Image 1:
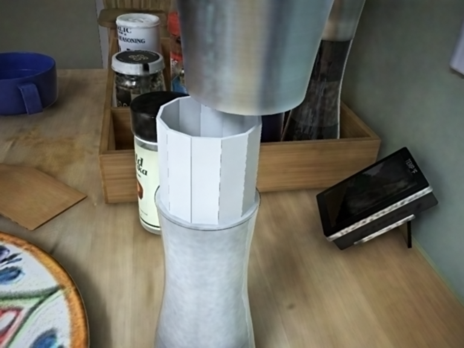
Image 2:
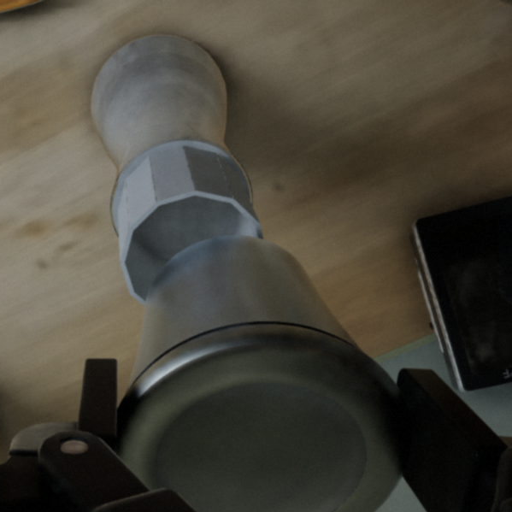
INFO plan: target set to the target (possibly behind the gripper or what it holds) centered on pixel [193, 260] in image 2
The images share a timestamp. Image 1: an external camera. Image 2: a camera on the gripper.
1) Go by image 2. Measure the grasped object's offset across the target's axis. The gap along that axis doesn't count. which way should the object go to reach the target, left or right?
left
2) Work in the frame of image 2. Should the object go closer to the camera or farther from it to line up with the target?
Closer
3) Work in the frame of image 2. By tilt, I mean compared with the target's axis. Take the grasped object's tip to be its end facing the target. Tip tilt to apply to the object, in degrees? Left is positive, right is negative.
+3°
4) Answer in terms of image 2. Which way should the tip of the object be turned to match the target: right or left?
Left
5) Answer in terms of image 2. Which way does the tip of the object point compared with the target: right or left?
Right
